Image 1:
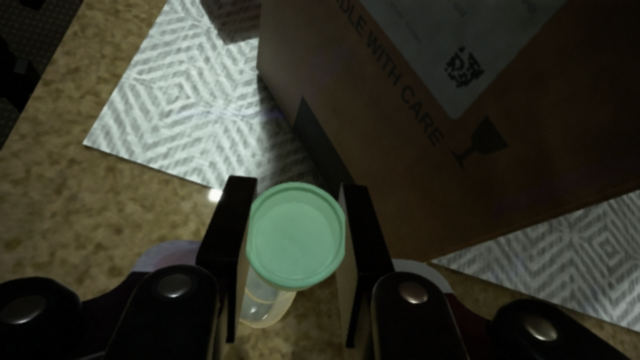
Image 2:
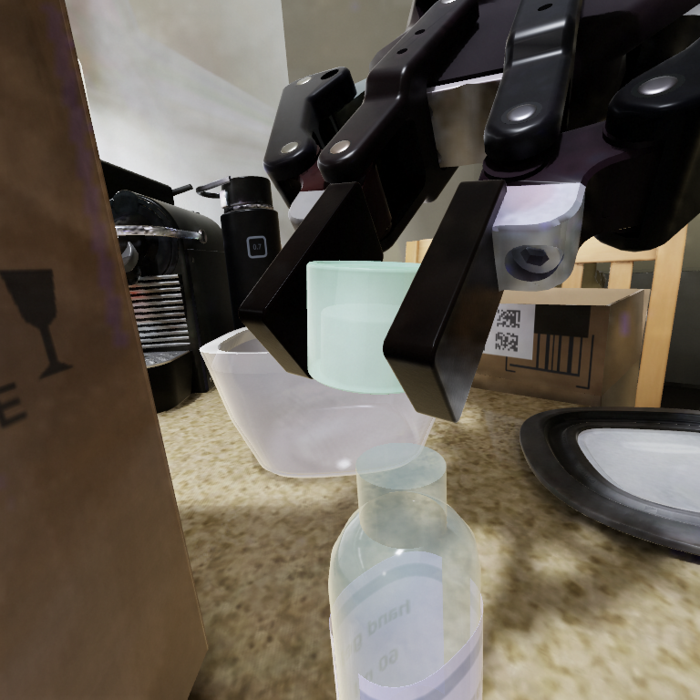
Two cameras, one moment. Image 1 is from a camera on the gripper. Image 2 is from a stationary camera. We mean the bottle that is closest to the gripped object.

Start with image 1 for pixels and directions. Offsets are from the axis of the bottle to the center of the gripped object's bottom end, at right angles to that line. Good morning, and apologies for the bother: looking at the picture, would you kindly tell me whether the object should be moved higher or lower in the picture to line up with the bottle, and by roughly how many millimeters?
Lower, by 4.7 mm

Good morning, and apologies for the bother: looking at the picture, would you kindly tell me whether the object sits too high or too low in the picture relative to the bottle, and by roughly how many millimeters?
Too high, by 4.7 mm

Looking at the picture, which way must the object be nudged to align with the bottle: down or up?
Down

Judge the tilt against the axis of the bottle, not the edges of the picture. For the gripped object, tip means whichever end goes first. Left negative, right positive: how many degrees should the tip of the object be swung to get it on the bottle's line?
-6°

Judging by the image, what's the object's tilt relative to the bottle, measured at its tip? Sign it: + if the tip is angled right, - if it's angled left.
6°

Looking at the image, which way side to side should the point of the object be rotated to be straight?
Left

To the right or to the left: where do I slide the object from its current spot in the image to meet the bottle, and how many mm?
To the left, 3.1 mm

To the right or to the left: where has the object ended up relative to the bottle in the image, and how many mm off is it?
To the right, 3.1 mm
